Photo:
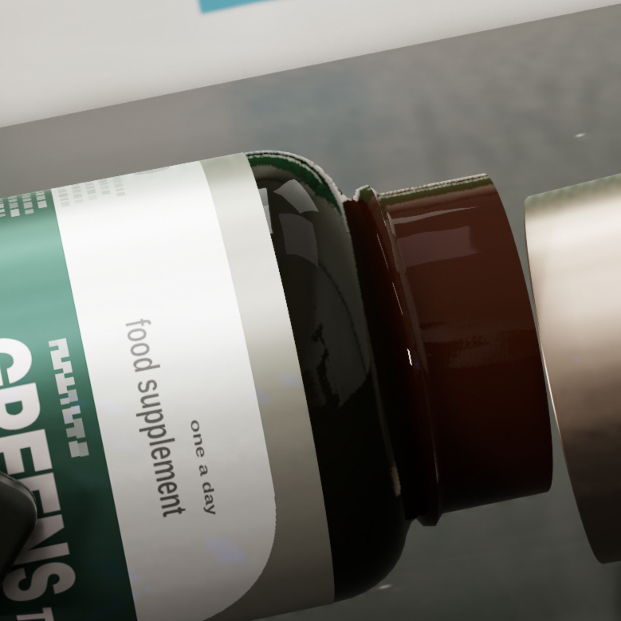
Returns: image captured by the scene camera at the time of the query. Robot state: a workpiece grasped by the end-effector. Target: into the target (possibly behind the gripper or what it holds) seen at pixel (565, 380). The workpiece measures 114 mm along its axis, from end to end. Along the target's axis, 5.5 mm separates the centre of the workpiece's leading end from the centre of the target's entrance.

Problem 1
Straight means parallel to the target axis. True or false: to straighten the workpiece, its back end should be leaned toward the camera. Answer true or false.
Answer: false

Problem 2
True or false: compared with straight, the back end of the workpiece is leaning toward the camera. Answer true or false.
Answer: true

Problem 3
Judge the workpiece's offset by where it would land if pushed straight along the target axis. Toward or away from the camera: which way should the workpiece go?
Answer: Away from the camera

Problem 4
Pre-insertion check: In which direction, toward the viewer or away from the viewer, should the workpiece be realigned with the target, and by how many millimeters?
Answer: Away from the viewer, 3.5 mm

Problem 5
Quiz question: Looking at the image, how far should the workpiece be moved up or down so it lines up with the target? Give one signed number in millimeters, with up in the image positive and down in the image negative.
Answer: -7.9 mm

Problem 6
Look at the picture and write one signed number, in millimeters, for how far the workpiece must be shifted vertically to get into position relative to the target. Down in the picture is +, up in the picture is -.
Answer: +7.9 mm
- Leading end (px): (514, 333)
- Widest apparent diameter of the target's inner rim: 367 px
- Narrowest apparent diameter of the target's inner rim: 33 px
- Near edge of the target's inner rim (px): (549, 384)
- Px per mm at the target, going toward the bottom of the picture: 7.1
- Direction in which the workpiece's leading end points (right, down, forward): [0.97, -0.19, 0.12]
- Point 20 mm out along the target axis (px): (427, 408)
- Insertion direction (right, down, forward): [0.97, -0.20, -0.11]
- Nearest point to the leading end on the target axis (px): (527, 387)
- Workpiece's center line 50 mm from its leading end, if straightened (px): (168, 403)
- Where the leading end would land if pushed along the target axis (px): (552, 325)
